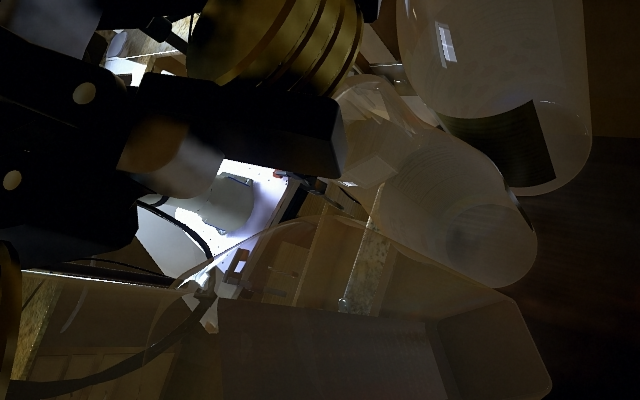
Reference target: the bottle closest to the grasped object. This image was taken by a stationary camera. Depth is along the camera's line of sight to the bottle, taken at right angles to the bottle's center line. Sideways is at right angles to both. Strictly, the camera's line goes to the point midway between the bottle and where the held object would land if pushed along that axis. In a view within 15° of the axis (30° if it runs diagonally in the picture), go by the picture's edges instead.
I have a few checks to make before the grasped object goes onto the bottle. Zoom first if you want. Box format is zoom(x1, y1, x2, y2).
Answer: zoom(130, 0, 500, 370)
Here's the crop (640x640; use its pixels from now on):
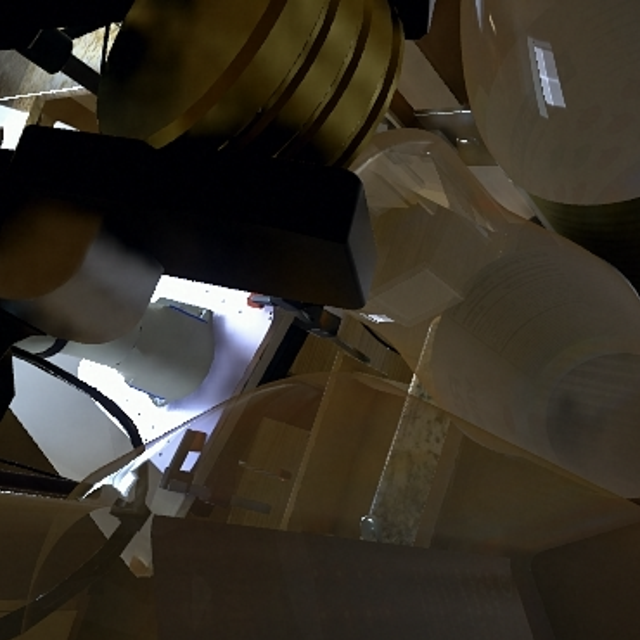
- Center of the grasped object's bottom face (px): [292, 109]
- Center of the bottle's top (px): [374, 216]
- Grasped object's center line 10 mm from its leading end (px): [235, 58]
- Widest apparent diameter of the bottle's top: 200 px
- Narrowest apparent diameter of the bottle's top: 144 px
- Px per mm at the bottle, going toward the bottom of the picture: 6.2
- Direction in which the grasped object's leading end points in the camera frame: [0.63, 0.34, 0.70]
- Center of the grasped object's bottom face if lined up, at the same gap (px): [263, 122]
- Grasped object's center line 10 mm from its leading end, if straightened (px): [239, 60]
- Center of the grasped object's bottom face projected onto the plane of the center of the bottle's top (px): [400, 207]
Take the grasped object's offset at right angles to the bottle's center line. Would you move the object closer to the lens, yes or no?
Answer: No
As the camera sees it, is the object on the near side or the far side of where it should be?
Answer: the near side
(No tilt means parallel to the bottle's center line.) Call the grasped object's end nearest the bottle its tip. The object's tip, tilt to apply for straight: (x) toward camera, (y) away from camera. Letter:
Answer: y
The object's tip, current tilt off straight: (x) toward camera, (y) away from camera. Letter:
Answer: x
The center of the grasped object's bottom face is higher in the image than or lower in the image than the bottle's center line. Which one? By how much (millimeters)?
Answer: 3.7 mm higher
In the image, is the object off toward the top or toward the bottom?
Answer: Top
